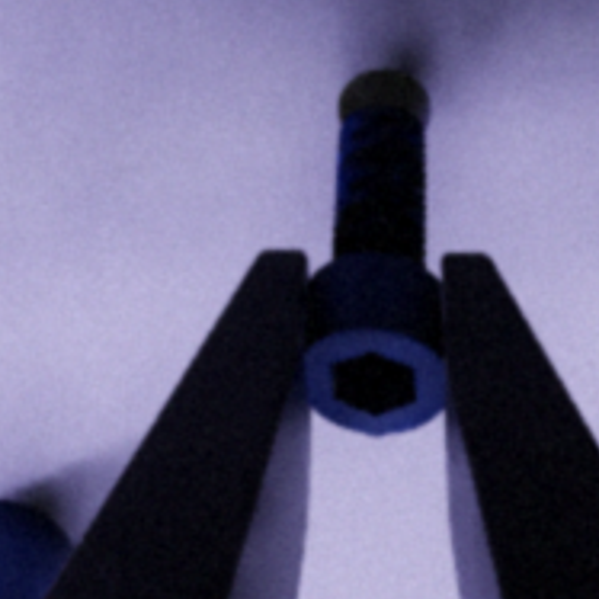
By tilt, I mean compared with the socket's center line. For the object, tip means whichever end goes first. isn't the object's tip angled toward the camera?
yes
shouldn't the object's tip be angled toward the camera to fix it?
no
